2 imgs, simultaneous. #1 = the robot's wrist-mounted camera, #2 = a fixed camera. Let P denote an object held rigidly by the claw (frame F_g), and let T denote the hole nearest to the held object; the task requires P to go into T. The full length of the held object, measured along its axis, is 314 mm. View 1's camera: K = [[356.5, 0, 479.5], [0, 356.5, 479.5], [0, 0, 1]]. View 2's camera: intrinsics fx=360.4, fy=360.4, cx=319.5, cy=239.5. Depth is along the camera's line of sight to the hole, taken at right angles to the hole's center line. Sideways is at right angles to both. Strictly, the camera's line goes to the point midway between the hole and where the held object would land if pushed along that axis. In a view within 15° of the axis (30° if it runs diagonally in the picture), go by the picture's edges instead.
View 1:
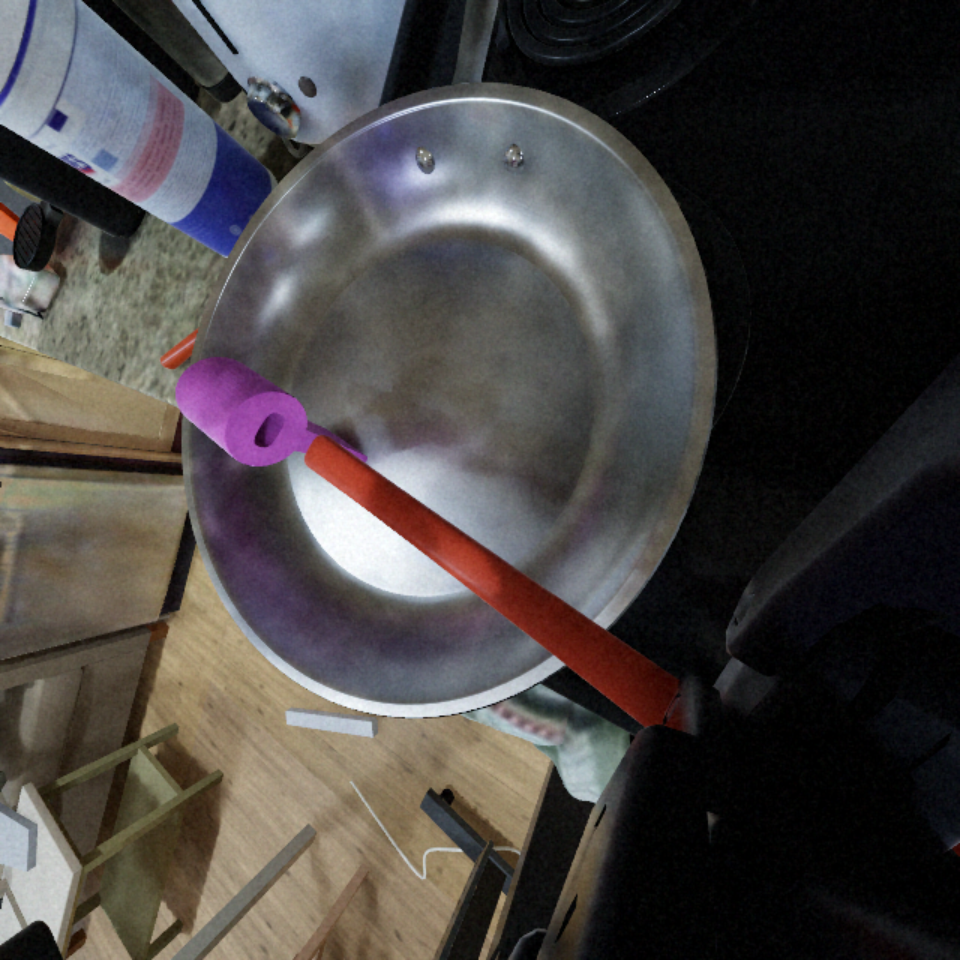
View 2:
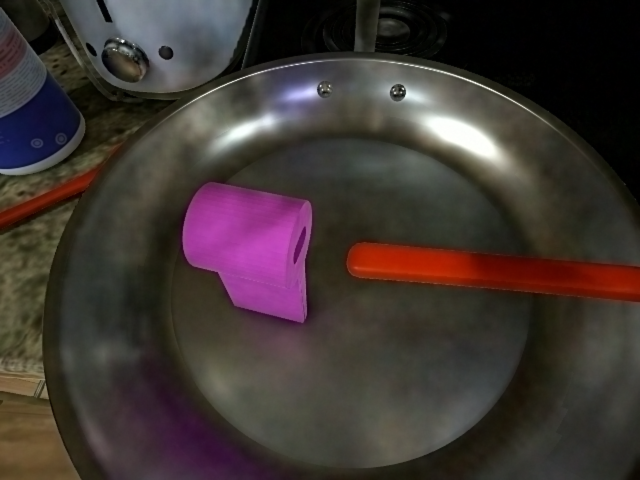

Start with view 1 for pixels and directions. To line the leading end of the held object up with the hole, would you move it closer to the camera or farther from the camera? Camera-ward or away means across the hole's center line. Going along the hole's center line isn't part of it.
Closer
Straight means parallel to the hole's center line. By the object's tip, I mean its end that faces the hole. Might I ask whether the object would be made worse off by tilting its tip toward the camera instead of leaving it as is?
No
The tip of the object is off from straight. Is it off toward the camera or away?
away
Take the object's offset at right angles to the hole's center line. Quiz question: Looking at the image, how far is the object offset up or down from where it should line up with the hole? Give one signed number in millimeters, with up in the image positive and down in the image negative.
+5 mm
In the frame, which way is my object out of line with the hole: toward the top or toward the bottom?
top
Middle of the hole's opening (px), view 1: [269, 430]
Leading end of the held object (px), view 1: [313, 447]
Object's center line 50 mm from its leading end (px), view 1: [375, 493]
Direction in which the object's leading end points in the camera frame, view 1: [-0.75, -0.41, 0.52]
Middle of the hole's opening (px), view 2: [299, 244]
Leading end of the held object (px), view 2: [348, 258]
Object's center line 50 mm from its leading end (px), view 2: [468, 268]
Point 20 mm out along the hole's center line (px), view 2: [344, 254]
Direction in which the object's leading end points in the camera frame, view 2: [-0.96, -0.07, 0.27]
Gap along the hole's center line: 21 mm
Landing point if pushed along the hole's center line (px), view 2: [303, 248]
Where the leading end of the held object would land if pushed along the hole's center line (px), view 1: [286, 428]
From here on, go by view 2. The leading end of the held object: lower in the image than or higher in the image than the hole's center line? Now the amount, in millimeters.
Lower, 1 mm
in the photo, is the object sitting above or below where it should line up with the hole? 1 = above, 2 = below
2
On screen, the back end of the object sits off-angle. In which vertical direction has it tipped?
Up
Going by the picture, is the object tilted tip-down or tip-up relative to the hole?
tip-down
